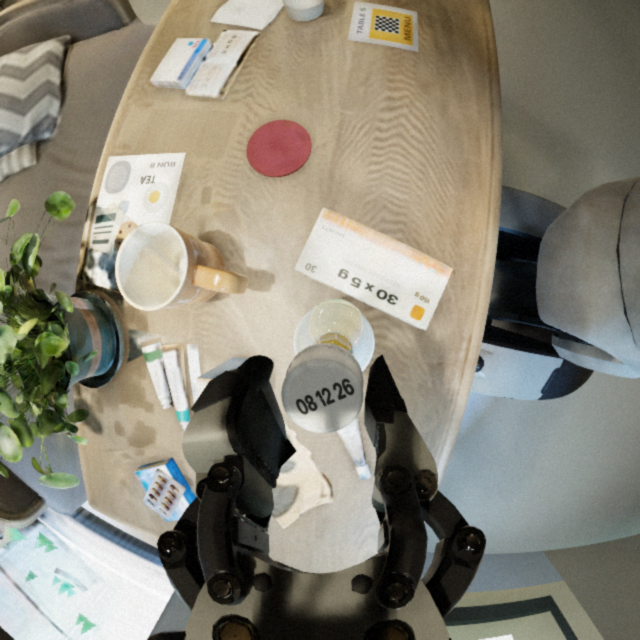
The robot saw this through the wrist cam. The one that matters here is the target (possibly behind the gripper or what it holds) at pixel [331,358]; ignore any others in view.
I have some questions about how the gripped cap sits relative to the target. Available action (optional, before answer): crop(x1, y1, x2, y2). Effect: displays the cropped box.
crop(270, 300, 420, 450)
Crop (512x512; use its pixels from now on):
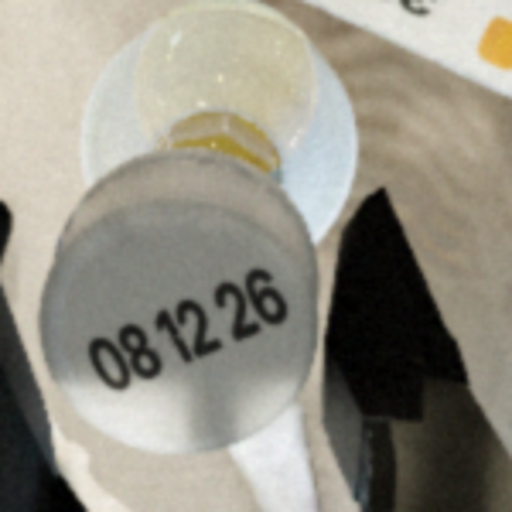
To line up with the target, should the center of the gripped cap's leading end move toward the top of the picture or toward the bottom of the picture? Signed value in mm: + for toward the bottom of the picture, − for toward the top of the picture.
+3.1
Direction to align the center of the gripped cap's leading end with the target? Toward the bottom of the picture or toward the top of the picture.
down
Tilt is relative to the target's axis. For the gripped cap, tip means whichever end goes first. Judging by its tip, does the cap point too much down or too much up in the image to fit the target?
up
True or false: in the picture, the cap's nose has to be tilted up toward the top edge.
False
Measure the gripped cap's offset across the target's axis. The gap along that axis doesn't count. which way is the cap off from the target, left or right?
left
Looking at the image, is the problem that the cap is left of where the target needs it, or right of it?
It's left of it.
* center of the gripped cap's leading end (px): (187, 270)
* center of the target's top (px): (209, 200)
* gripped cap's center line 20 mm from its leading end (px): (177, 332)
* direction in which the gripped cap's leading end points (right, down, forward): [0.07, -0.15, 0.99]
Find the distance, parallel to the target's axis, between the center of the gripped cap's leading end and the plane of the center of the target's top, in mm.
Hard to tell from nearly end-on: probably 42 to 62 mm. A look from the side would settle it.
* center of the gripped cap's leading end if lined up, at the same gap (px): (198, 294)
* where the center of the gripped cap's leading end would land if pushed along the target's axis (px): (201, 182)
